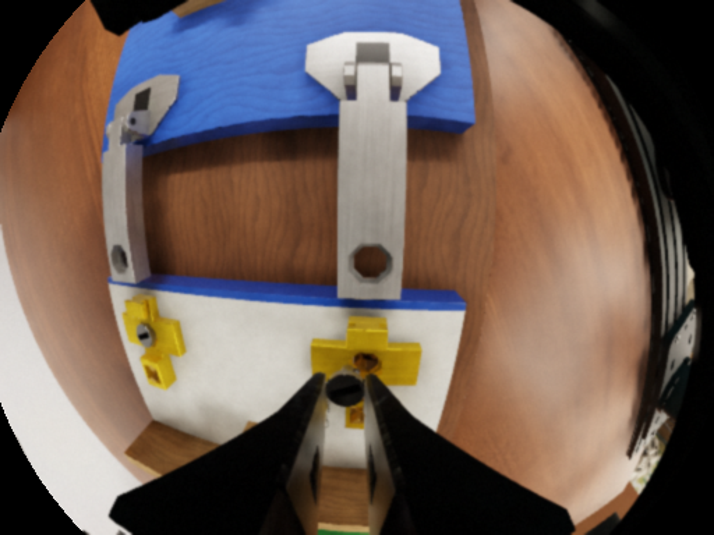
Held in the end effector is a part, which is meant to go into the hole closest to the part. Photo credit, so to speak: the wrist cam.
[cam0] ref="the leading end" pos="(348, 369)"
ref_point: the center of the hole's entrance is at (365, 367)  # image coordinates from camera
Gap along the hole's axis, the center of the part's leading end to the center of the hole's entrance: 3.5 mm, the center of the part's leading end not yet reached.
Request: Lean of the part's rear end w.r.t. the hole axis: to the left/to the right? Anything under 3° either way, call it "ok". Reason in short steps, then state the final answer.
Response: Leading end at (348, 369)
10 mm back along its center line: (346, 380)
If it were straight, that would be at (346, 383)
The difference has a component of 0.3 px to the right
At about 2.55 px/mm, that's 0.3 / 2.55 = 0.1 mm
Its rear end leans asin(0.1 / 10) = 1° that way, so its leading end points to the left
Answer: ok

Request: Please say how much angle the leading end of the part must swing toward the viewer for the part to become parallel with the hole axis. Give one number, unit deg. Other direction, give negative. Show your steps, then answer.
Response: If it were straight, the part would be seen about 36° from end-on
It's seen about 27° from end-on
Its rear end leans 36 - 27 = 9° toward the viewer, so its leading end points away from the viewer
Answer: 9

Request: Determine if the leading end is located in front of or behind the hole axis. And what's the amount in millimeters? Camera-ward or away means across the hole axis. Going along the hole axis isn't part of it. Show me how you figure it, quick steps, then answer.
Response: Leading end at (348, 369), hole at (365, 367)
Gap along the axis ≈ 3.5 mm
Pushed straight in, it lands at (348, 365)
Its miss has a component of 1.0 px toward the viewer
Scale that way ≈ 1.84 px/mm
Offset = 1.0 / 1.84 = 0.5 mm
Answer: 0.5 mm in front
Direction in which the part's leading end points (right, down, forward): [0.03, -0.08, 1.00]
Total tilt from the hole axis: 9°
